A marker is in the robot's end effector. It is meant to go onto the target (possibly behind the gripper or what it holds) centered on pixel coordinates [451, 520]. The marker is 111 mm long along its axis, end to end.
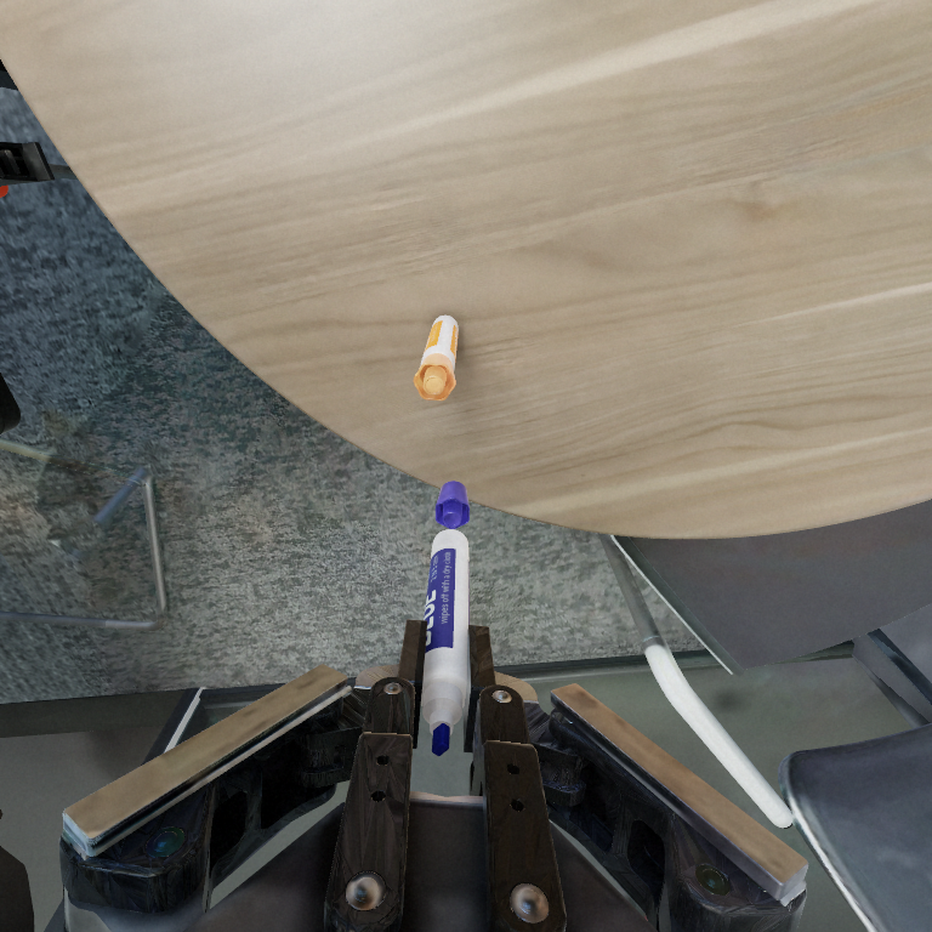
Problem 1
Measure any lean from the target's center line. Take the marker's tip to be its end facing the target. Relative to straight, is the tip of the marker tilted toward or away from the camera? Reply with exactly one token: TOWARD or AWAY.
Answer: AWAY
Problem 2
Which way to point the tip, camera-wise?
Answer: Toward the camera.
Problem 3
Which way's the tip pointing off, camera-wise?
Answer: Away from the camera.
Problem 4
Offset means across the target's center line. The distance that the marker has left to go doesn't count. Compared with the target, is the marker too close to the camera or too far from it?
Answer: Too close
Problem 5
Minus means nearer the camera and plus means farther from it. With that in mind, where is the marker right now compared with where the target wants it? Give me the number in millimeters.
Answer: -2.3 mm
